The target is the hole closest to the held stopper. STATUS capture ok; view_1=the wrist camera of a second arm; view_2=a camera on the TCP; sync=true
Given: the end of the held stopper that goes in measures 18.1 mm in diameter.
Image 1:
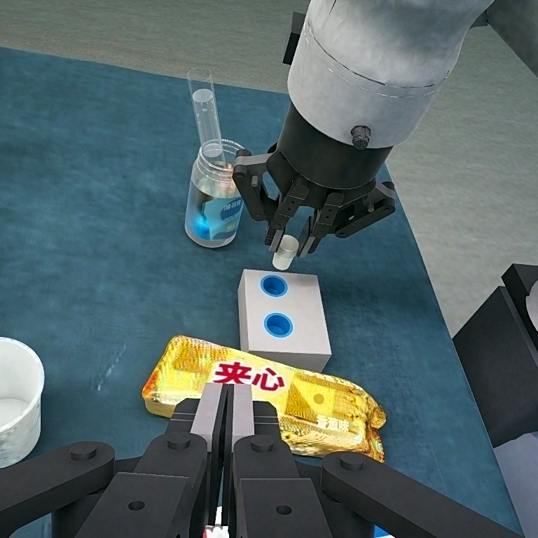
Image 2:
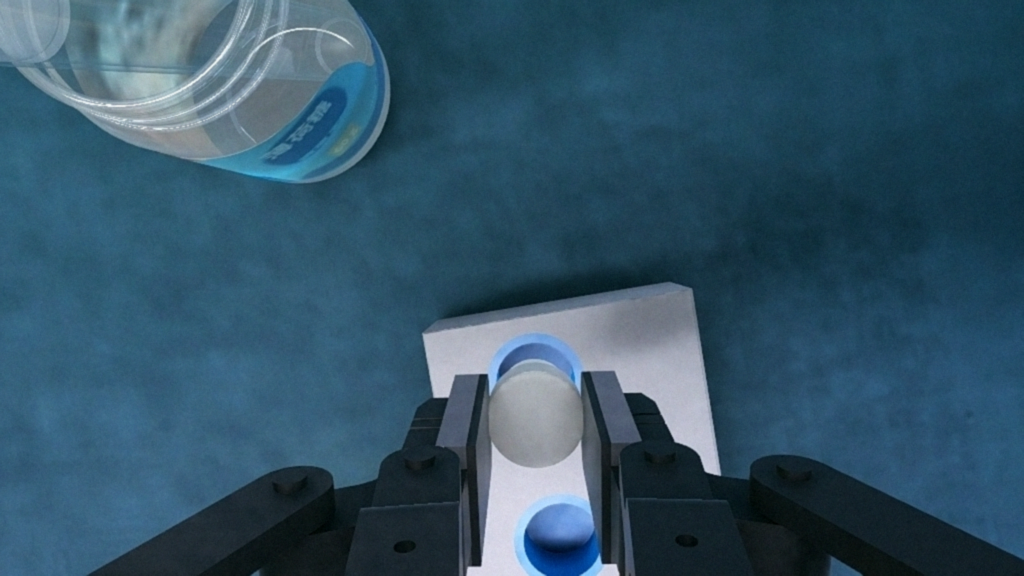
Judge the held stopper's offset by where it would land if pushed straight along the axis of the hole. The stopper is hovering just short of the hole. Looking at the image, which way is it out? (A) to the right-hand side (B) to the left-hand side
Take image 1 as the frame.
B
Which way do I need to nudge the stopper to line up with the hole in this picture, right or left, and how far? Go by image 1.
Right, 1.2 mm
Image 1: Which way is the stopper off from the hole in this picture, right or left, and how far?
Left, 1.2 mm
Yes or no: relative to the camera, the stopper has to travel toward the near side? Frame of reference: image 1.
Yes
